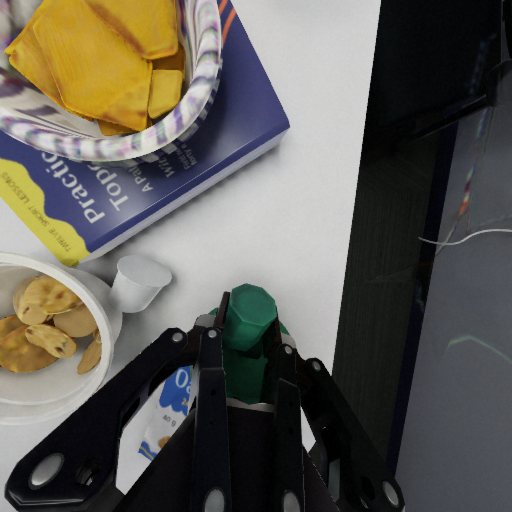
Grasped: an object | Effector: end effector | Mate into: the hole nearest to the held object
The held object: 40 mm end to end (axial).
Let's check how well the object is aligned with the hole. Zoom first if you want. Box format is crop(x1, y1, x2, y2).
crop(170, 270, 280, 380)
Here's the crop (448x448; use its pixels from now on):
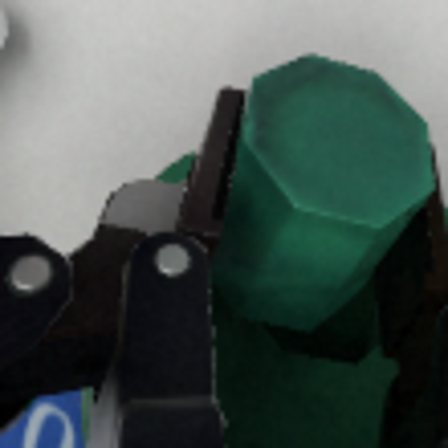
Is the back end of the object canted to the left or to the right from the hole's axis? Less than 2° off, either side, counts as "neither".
right
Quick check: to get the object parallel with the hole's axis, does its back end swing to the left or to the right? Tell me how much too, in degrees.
5° left
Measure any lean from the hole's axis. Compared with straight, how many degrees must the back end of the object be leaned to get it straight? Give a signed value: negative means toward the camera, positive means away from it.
+8°
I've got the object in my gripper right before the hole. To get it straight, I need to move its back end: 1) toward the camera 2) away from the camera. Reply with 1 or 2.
2
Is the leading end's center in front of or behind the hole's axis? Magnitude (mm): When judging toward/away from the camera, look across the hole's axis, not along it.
4 mm in front
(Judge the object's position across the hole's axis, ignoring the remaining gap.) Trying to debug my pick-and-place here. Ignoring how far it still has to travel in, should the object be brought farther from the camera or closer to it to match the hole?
Farther
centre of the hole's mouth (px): (320, 276)
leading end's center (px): (282, 239)
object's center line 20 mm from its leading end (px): (309, 187)
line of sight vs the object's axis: 34°
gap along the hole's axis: 10 mm
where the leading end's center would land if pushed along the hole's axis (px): (270, 271)
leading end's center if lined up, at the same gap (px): (333, 246)
